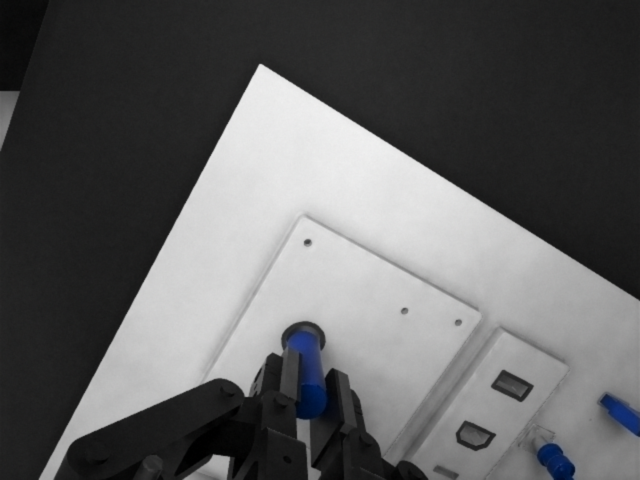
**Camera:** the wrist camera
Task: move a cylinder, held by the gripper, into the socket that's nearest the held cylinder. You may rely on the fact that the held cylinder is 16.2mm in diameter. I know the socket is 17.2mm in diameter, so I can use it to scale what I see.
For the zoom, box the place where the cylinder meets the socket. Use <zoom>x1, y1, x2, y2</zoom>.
<zoom>240, 290, 370, 420</zoom>
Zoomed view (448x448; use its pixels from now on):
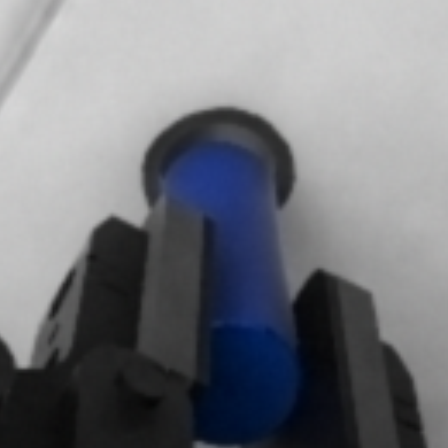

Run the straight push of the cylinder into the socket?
No. Swing the cylinder's back end 3° to the right and 5° away from the viewer, pivoting on its leading end. Then guide it straight in.
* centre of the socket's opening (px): (217, 176)
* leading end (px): (217, 193)
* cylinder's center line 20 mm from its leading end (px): (222, 261)
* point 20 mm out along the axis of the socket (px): (231, 251)
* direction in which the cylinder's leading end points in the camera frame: [-0.07, -0.23, 0.97]

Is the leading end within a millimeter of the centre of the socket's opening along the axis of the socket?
no
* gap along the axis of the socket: 4.0 mm
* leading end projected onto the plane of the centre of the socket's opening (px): (215, 179)
